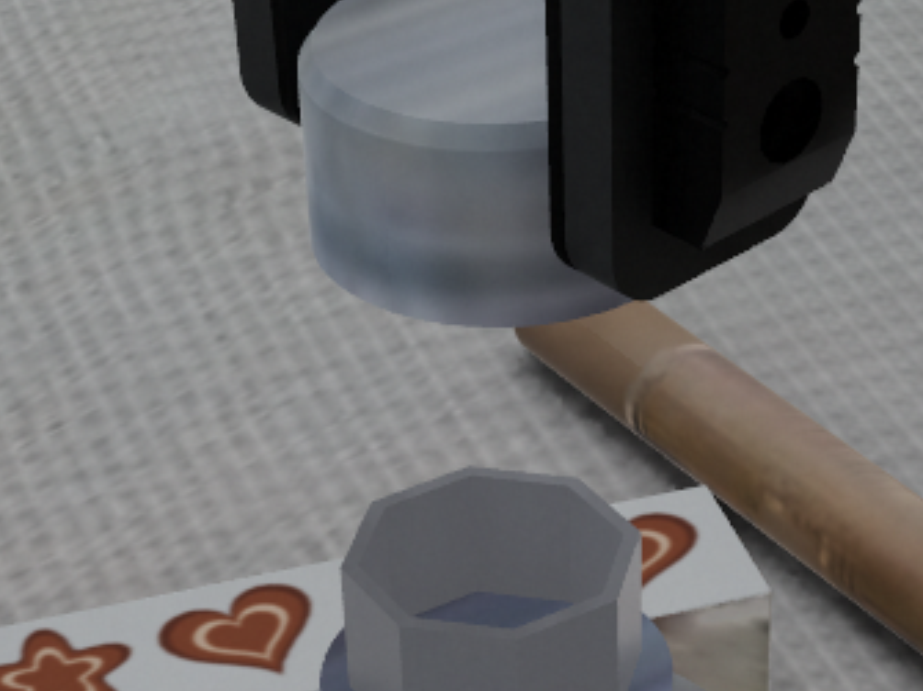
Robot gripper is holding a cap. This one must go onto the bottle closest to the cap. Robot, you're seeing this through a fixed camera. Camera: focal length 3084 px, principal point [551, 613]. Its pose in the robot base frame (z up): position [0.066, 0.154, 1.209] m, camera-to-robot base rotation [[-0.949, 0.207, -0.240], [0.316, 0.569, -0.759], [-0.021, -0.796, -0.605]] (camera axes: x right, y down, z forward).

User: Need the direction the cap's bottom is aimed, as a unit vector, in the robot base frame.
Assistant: [0.01, 0.02, -1.00]
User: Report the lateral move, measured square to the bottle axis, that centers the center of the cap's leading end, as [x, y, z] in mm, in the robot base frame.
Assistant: [2.3, 0.1, 0.0]
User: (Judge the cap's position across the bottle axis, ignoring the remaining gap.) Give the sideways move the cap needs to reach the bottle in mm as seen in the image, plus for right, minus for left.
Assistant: -2 mm
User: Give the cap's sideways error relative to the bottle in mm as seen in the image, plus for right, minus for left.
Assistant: +2 mm
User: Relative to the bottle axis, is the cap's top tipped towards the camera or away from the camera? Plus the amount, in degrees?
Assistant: 1 degree away
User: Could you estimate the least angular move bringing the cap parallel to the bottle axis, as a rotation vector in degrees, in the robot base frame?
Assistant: [-1, 0, 0]
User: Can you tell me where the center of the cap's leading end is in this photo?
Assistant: [505, 226]
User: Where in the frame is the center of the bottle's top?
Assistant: [491, 549]
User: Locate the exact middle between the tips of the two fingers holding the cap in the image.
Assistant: [520, 89]
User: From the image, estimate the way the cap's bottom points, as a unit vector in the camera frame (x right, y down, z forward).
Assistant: [0.02, 0.81, 0.59]
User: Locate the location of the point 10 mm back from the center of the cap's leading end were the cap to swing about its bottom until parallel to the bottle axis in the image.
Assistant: [502, 115]
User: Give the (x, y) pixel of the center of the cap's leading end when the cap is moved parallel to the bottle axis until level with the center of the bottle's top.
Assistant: [516, 543]
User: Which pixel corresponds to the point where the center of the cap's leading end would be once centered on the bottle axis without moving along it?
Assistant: [478, 232]
